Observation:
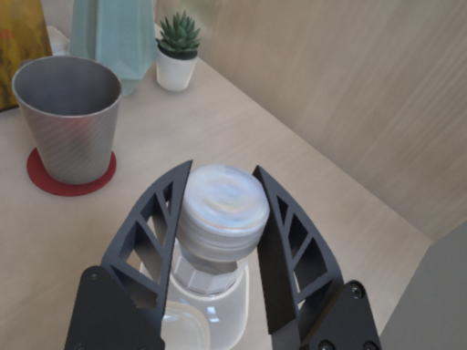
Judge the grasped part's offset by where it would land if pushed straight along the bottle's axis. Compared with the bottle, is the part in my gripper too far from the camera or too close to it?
It's too far from the camera.

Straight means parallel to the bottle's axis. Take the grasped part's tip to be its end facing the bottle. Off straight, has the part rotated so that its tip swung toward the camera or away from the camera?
Toward the camera

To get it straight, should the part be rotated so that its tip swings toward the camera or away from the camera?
Away from the camera

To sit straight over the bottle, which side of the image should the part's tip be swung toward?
Left
